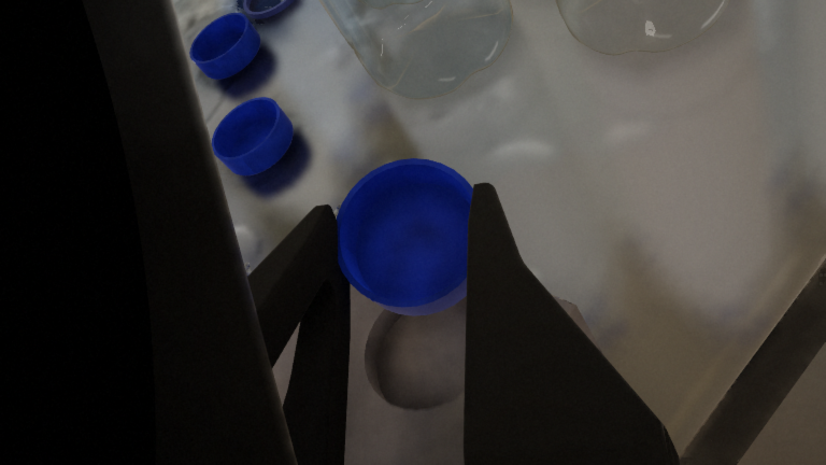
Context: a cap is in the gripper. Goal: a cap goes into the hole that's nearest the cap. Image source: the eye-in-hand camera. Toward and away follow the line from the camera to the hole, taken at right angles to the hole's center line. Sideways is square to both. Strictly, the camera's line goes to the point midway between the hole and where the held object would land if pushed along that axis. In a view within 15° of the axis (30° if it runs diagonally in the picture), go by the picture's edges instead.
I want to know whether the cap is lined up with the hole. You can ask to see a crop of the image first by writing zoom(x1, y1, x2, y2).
zoom(310, 35, 740, 465)
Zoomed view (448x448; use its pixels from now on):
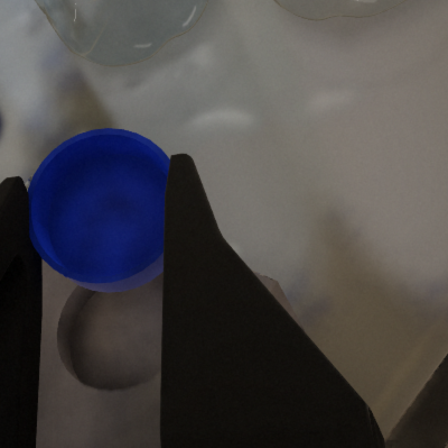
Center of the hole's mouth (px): [122, 320]
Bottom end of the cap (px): [114, 220]
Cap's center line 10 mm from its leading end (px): [103, 205]
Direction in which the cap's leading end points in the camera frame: [0.22, 0.29, 0.93]
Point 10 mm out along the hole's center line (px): [102, 298]
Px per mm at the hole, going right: 4.6
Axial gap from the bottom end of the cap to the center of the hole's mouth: 26.4 mm
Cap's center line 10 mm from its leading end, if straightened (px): [92, 191]
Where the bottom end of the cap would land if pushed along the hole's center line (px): [164, 284]
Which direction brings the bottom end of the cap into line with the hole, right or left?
Left
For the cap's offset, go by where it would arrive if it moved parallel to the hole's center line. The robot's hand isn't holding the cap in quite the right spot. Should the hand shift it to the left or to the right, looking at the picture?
It should shift it to the left.
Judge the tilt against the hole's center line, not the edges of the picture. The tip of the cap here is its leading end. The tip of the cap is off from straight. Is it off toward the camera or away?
away
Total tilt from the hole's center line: 22°
